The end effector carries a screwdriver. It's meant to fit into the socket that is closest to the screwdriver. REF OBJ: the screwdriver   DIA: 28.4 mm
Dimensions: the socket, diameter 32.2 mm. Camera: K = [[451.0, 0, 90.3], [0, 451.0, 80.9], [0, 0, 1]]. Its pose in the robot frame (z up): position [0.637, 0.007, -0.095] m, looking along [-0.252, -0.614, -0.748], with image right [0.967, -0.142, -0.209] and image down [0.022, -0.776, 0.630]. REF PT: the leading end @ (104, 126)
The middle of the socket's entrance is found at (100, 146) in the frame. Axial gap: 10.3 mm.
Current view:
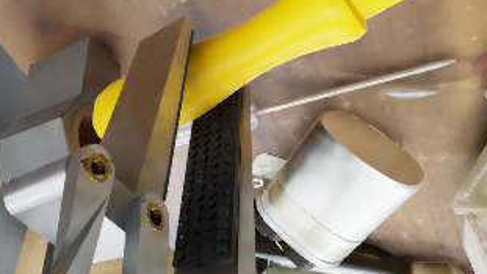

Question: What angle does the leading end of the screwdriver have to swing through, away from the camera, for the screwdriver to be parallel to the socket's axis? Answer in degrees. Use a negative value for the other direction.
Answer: -7

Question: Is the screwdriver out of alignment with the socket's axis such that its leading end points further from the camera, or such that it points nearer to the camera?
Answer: further

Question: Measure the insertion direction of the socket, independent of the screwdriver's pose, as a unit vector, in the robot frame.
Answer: [-0.89, -0.45, 0.00]

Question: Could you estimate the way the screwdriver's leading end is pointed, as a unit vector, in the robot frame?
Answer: [-0.80, -0.60, -0.01]

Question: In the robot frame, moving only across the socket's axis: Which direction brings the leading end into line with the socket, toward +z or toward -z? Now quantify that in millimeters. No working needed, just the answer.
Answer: -z, 2 mm

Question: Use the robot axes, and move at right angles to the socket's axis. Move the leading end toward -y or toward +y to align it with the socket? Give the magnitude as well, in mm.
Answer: -y, 10 mm

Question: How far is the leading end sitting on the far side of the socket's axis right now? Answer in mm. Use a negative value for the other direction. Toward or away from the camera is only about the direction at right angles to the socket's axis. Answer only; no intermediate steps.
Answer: -8

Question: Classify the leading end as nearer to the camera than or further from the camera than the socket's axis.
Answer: nearer

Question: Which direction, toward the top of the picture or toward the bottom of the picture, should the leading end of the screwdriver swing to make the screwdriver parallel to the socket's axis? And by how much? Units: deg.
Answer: up, 7 degrees

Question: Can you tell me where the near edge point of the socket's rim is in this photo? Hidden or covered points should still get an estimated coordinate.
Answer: (81, 153)

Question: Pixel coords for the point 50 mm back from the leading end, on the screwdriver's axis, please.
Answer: (200, 74)

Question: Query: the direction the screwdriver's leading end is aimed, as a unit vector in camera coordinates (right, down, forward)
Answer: [-0.69, 0.44, 0.58]

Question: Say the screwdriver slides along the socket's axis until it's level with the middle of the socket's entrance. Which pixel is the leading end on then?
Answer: (85, 133)
